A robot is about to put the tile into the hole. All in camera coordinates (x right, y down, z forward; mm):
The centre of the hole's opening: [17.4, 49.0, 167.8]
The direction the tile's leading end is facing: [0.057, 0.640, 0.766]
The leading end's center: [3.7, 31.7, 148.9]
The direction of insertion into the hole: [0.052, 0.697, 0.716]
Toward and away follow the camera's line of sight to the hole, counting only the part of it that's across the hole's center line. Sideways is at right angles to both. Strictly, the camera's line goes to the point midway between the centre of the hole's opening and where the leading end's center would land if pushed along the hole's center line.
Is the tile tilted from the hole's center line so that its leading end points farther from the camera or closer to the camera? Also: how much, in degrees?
4° farther

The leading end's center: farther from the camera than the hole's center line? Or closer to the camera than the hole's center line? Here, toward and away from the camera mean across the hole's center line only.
closer

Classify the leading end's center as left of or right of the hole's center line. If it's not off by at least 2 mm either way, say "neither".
left
